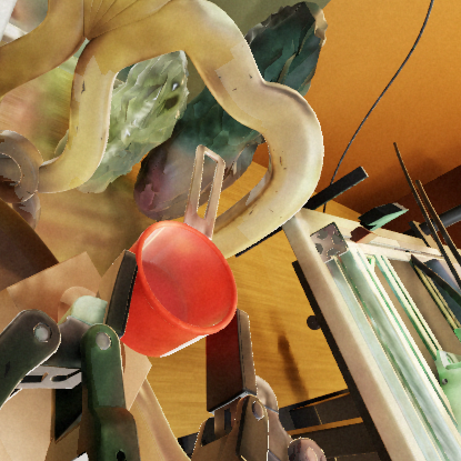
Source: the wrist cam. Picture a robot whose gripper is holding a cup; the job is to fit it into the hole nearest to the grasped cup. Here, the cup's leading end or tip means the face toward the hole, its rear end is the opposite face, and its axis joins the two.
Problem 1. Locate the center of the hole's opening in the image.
[94, 334]
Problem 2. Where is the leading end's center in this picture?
[147, 304]
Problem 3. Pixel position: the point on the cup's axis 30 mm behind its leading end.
[182, 277]
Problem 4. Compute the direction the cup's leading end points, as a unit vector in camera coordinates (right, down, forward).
[-0.51, 0.58, 0.64]
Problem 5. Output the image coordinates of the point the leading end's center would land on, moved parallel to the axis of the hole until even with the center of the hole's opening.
[99, 330]
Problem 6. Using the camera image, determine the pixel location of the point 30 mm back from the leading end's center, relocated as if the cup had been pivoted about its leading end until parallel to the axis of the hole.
[200, 275]
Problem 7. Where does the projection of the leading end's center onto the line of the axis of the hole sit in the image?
[143, 307]
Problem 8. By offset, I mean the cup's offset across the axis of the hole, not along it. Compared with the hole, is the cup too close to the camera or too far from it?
Too far
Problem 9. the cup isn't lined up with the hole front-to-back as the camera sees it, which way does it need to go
forward, toward the camera
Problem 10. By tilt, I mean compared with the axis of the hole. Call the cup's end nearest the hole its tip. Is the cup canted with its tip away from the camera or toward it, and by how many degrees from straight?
Tip away from the camera, 28°
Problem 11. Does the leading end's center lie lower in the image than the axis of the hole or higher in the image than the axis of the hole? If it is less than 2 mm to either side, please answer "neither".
neither
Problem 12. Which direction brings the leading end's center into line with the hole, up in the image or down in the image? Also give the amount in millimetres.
down, 0.3 mm
